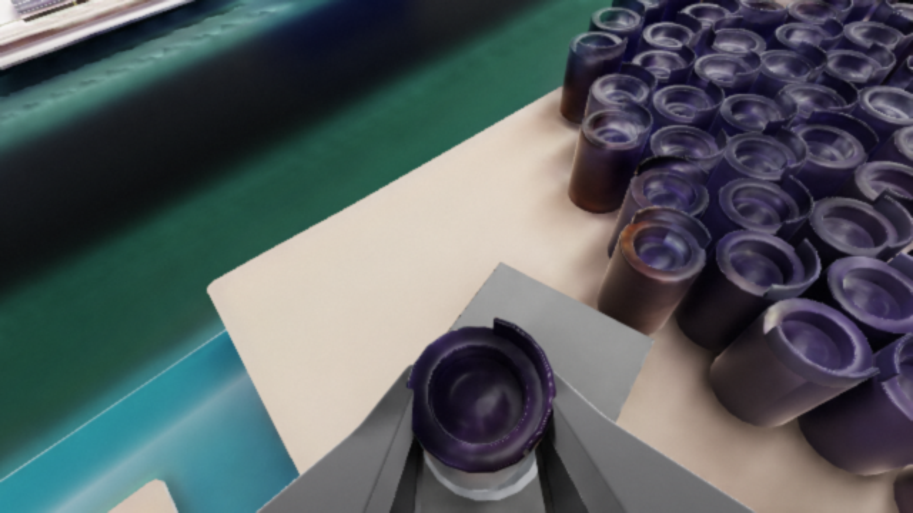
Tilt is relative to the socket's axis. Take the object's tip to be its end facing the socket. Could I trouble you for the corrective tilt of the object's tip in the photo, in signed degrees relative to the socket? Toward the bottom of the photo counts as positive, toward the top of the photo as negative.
+5°
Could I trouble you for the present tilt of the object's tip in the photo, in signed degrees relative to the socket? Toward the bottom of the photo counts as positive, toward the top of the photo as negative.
-5°
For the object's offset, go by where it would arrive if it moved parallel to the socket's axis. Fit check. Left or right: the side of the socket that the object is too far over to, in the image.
Left
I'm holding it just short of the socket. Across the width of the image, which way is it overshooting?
To the left.
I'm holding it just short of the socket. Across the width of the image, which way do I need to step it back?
To the right.
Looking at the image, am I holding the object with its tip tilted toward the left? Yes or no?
Yes
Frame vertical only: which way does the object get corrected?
Toward the top
